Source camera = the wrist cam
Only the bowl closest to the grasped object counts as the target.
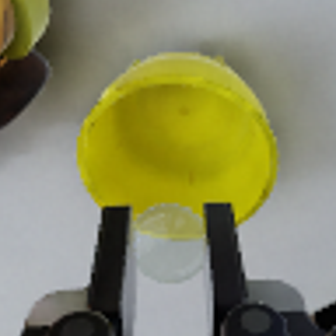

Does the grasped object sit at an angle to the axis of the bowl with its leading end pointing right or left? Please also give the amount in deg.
Left, 2 deg

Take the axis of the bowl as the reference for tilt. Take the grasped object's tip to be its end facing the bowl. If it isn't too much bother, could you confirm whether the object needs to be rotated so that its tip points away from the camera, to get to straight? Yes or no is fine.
No

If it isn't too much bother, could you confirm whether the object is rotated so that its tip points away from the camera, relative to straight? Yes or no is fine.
Yes

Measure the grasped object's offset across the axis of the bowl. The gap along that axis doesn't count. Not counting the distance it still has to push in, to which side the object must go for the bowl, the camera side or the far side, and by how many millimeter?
To the camera side, 7.5 mm.

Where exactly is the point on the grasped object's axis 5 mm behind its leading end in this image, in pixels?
(169, 247)

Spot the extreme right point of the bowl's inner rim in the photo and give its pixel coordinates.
(268, 178)

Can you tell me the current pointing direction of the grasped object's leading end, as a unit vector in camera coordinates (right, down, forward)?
[-0.09, -0.16, 0.98]

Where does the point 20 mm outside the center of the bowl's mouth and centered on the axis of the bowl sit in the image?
(172, 211)

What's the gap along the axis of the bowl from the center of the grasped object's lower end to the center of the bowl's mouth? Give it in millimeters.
23.0 mm

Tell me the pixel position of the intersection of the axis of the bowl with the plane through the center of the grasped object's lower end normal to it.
(171, 219)

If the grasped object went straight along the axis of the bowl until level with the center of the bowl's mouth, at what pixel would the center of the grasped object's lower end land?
(176, 187)
